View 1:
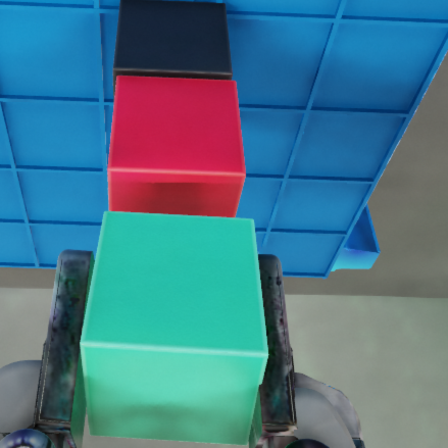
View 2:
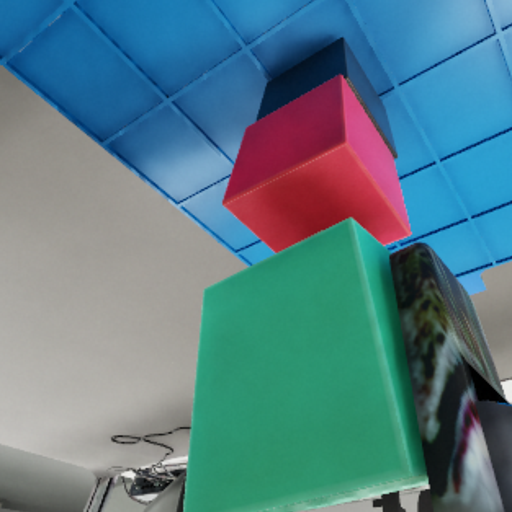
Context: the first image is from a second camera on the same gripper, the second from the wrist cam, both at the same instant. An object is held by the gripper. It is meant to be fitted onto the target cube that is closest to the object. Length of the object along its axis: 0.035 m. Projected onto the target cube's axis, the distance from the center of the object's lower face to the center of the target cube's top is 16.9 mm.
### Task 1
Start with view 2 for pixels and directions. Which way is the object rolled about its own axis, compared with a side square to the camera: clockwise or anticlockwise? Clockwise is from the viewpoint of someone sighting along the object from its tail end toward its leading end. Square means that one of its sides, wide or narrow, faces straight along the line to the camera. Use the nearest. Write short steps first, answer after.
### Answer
Across its leading end, its midline runs from [259, 311] to [393, 252]
Square to the camera, that would run from [241, 297] to [400, 271]
So it's rolled about 30° anticlockwise
=> Anticlockwise
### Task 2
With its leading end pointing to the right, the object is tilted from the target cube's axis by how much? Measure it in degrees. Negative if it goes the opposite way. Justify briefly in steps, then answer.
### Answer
Leading end at [321, 283]
30 mm back along its center line: [346, 456]
If it were straight, that would be at [320, 453]
The difference has a component of 27.2 px to the right
At about 6.34 px/mm, that's 27.2 / 6.34 = 4.3 mm
Its tail end leans asin(4.3 / 30) = 8° that way, so its leading end points to the left
=> -8
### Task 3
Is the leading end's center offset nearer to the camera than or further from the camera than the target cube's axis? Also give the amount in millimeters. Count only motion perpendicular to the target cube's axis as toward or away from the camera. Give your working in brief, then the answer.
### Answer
View 2: leading end at [321, 283], target cube at [320, 220]
View 1: leading end at [175, 263], target cube at [172, 211]
Let g be the gap along the axis, d the offset away from view 2's camera, and s the offset to the right in view 2
s ≈ 0.5 mm
In view 2 it looks 13.7 mm out along the axis: 0.72 g + 0.69 d = 13.7
In view 1 it looks 12.9 mm out along the axis: 0.83 g - 0.45 d - 0.33 s = 12.9
Solving: g = 16.9 mm, d = 2.2 mm
=> 2.2 mm further
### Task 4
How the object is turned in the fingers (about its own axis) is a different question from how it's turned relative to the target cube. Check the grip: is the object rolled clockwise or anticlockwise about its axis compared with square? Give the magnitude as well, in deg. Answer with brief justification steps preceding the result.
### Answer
Across its leading end, its midline runs from [259, 311] to [393, 252]
Square in the fingers, that would run from [260, 311] to [392, 251]
So it's rolled about 1° clockwise
=> 1° clockwise
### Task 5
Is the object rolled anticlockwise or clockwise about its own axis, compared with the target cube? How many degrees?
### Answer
2° anticlockwise
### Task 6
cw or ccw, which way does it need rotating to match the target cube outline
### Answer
cw
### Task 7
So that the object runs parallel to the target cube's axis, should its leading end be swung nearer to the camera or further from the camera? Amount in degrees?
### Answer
8° further
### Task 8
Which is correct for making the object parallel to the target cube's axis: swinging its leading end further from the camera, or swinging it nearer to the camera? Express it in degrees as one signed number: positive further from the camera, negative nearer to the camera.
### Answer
8
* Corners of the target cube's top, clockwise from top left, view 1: [106, 168], [247, 174], [228, 247], [109, 242]
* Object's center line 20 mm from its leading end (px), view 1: [173, 334]
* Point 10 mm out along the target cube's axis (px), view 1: [172, 243]
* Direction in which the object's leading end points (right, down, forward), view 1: [0.05, -0.59, 0.81]
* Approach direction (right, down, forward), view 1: [0.02, -0.73, 0.68]
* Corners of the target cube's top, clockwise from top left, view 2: [219, 204], [346, 140], [413, 235], [301, 278]
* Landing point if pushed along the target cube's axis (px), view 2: [322, 226]
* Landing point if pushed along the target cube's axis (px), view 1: [175, 207]
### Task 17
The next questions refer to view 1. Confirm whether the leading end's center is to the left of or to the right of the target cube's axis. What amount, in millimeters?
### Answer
0.8 mm right
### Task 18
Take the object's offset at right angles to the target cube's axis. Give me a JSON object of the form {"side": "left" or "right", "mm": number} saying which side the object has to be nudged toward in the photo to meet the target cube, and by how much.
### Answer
{"side": "left", "mm": 0.8}
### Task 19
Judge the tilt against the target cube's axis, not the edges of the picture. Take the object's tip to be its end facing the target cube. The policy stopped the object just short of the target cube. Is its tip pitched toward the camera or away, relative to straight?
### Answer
Its tip is pitched away from the camera.
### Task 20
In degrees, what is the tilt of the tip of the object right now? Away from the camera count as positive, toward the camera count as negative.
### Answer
+11°
